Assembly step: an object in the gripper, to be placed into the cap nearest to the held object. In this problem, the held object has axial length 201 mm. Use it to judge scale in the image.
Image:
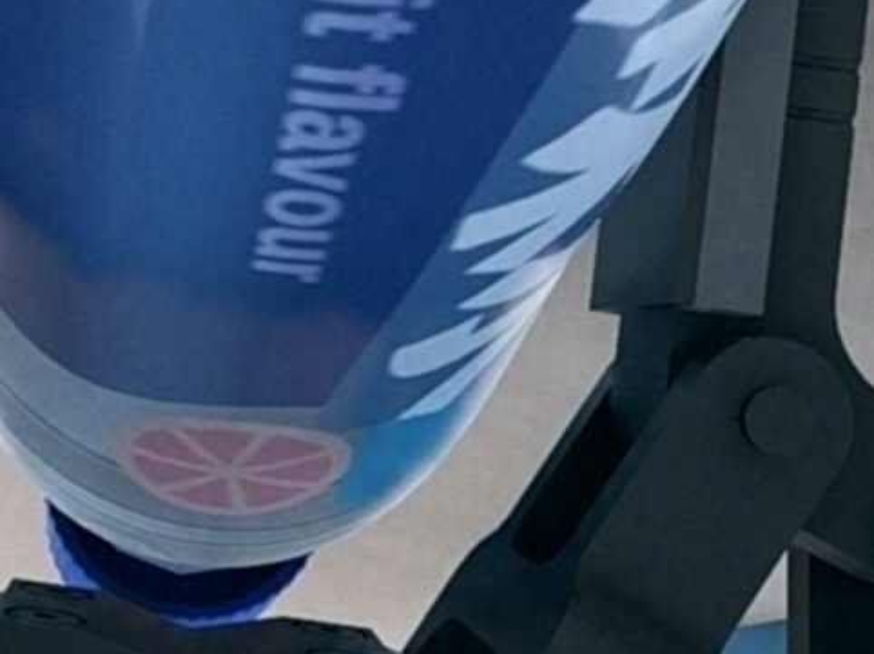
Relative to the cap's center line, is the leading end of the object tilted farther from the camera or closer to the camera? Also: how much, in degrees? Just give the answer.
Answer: 1 deg farther
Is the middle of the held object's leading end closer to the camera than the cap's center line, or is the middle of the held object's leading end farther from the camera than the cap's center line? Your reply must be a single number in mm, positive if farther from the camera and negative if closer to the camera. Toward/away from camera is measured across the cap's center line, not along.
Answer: 3
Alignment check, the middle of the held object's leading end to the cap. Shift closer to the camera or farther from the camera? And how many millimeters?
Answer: 3 mm closer
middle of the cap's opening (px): [187, 479]
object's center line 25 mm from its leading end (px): [206, 382]
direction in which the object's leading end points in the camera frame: [-0.06, 0.48, 0.88]
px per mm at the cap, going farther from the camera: 6.5
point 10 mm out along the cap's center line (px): [197, 454]
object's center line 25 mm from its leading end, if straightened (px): [217, 382]
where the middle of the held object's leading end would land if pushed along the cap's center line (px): [189, 460]
